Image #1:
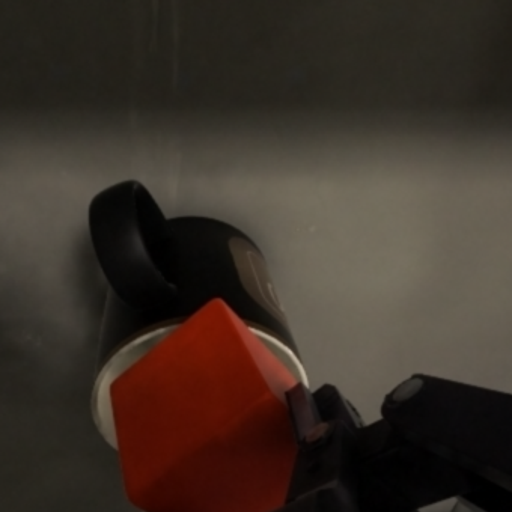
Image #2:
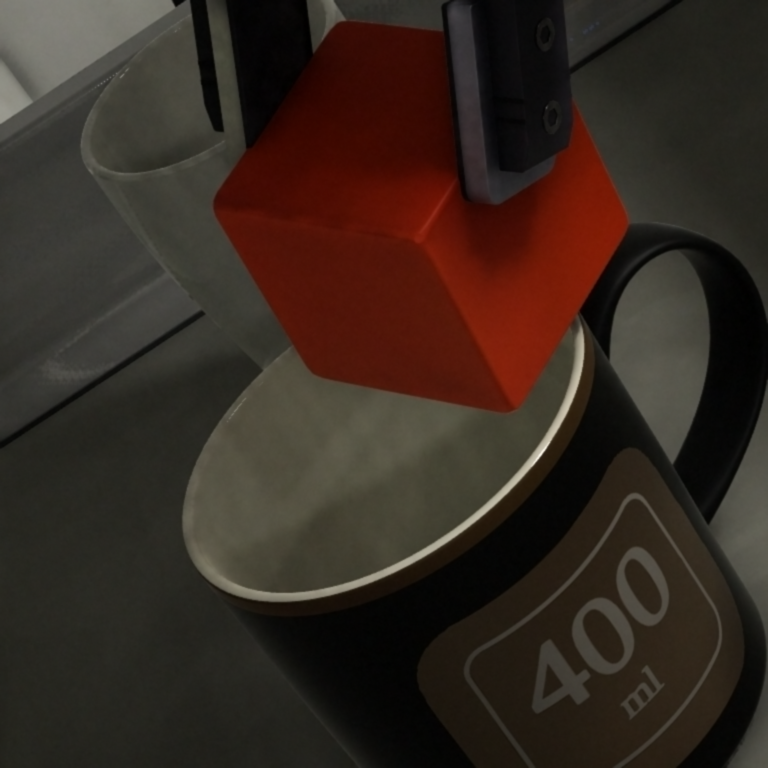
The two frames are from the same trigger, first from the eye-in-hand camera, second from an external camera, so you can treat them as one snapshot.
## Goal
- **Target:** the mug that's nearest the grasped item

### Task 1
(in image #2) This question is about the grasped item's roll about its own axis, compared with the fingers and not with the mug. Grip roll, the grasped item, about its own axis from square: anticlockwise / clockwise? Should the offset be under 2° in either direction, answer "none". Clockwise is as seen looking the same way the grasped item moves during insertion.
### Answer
none

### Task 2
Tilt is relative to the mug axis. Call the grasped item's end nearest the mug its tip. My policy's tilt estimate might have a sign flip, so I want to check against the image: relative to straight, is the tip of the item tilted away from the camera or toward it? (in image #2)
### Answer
The tip is tilted away from the camera.

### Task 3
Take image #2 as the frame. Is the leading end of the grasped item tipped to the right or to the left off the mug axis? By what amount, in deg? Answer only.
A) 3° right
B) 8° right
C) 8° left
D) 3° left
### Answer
D

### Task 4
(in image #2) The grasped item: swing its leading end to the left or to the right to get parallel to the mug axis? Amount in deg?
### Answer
Right, 3°

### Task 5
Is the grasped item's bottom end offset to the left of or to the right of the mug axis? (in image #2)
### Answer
Right

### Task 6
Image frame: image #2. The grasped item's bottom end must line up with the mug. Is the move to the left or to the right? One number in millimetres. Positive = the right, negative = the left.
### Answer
-28.8

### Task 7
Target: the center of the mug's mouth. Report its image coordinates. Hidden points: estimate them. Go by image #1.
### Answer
x=201, y=408

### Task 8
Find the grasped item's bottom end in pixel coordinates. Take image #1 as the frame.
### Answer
x=204, y=378

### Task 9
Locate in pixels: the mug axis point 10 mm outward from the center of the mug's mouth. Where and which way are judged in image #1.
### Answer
x=203, y=426

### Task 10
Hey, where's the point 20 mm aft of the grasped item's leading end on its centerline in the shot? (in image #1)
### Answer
x=220, y=416

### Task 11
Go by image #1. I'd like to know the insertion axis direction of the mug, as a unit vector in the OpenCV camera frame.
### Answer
[-0.09, -0.65, 0.75]

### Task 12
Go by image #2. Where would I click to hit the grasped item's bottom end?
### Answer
x=471, y=301

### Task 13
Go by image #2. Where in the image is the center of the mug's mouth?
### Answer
x=377, y=427

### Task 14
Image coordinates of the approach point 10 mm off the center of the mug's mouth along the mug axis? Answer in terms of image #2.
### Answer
x=353, y=391

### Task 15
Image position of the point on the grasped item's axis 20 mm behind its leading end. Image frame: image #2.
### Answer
x=434, y=232

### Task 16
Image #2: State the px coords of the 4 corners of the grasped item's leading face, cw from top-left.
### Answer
x=431, y=192, x=634, y=223, x=515, y=420, x=310, y=378

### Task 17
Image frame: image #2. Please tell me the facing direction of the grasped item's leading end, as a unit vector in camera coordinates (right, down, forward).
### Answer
[0.37, 0.63, 0.68]

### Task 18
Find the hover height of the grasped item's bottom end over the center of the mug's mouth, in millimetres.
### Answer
12.7 mm

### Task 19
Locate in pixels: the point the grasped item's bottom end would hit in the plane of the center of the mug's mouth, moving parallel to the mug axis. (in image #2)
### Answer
x=501, y=347

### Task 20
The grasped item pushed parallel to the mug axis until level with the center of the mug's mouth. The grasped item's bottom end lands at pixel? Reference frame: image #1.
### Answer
x=202, y=355
